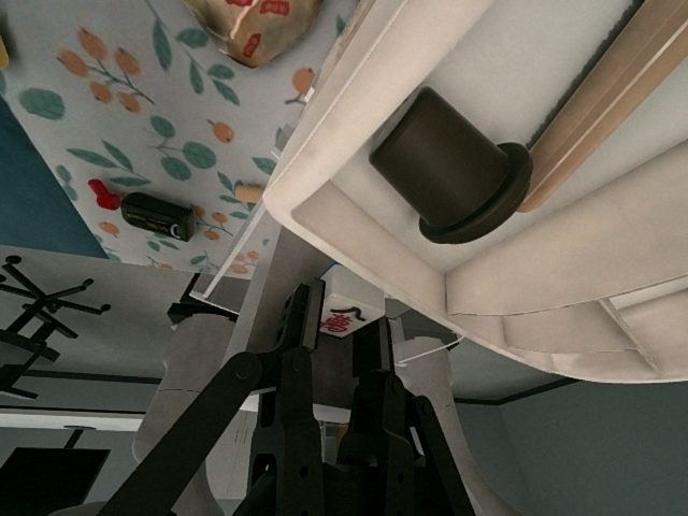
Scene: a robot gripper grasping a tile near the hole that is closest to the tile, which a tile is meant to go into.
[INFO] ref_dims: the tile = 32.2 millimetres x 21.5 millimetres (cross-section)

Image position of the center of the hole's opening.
(321, 315)

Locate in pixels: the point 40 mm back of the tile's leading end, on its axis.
(358, 288)

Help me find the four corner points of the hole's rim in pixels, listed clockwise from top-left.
(299, 289), (342, 307), (342, 340), (294, 324)

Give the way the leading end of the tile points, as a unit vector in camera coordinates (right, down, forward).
[-0.54, 0.51, 0.67]

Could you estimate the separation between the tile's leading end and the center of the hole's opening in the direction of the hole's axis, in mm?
2.2 mm

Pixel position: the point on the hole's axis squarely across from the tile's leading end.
(322, 313)

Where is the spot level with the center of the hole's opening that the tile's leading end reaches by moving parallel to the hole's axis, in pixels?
(319, 316)

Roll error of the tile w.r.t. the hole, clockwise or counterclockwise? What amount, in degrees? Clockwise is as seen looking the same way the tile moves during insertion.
0 degrees

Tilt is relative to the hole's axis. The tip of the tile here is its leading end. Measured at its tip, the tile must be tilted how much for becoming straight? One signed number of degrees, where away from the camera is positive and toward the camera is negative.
-7°

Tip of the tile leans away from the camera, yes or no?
Yes

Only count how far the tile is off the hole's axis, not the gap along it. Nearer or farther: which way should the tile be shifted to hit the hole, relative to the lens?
Farther

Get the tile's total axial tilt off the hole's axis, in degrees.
7 degrees
